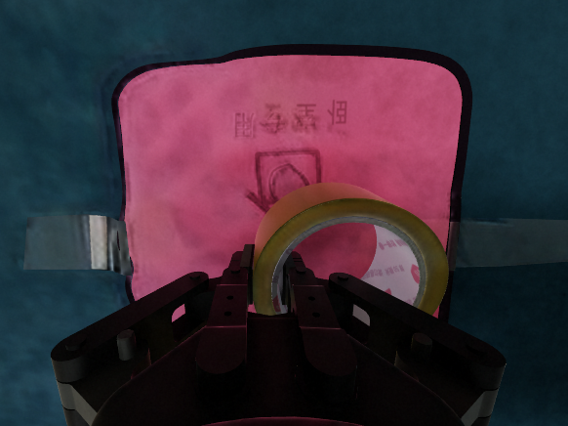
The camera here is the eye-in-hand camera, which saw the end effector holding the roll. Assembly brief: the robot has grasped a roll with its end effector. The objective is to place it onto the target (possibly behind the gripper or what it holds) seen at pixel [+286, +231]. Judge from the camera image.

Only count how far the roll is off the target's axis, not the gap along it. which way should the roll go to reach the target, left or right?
left
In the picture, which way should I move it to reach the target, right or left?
left
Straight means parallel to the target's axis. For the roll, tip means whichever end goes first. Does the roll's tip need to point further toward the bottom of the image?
Yes
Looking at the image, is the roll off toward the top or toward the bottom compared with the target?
It's off toward the bottom of the image.
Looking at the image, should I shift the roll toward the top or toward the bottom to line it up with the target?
Shift it toward the top of the image.
